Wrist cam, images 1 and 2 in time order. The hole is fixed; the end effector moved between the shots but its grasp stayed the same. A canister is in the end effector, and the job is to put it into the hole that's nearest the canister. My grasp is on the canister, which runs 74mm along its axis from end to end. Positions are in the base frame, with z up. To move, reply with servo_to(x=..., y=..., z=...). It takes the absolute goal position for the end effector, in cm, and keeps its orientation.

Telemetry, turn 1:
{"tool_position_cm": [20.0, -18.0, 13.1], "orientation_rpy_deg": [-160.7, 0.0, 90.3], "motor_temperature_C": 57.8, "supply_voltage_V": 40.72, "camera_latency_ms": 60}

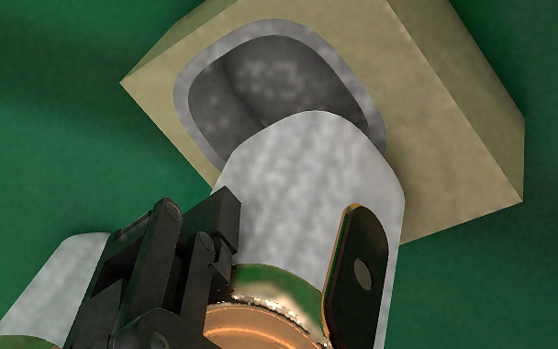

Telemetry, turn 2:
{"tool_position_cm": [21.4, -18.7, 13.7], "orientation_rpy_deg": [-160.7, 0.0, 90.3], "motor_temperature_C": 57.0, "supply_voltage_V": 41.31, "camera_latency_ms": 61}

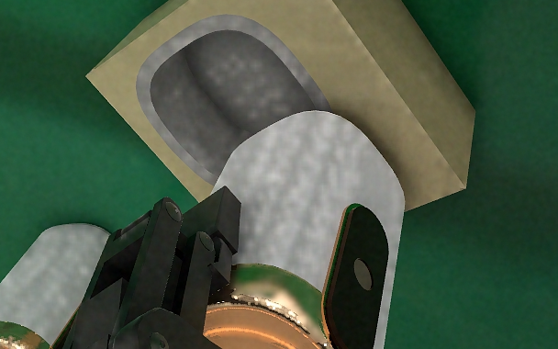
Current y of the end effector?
-18.7

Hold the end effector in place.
servo_to(x=21.4, y=-18.7, z=13.7)
